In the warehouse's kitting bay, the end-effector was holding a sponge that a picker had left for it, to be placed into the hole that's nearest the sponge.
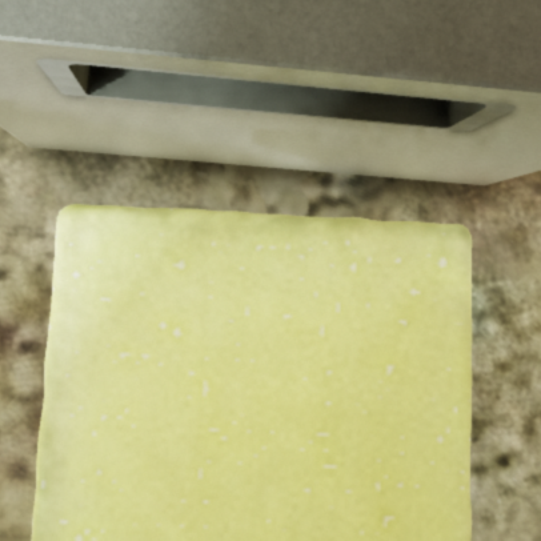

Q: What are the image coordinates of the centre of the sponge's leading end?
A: [265, 215]
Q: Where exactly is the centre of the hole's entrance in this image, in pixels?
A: [277, 99]
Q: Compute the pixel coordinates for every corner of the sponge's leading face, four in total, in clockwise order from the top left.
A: [57, 201], [472, 218], [442, 226], [86, 212]
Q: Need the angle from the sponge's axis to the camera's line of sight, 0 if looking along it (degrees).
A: 86 degrees
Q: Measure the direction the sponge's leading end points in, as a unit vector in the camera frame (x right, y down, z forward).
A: [0.04, -0.99, 0.15]
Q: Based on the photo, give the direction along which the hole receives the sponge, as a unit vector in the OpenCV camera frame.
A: [0.07, -0.99, 0.14]
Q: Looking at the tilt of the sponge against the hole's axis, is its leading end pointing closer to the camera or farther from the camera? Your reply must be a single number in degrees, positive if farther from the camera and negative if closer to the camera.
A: 1
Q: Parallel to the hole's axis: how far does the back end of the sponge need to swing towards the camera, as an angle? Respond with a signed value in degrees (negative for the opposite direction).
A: -1
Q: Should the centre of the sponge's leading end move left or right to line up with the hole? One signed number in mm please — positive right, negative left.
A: 1
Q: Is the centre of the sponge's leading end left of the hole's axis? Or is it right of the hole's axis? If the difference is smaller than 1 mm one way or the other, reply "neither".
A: neither
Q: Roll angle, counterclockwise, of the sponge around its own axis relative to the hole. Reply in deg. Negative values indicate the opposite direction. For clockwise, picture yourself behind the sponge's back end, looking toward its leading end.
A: 5
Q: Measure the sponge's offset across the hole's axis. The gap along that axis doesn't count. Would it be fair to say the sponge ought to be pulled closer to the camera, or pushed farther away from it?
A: pulled
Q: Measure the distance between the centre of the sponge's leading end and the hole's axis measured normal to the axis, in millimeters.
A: 2 mm
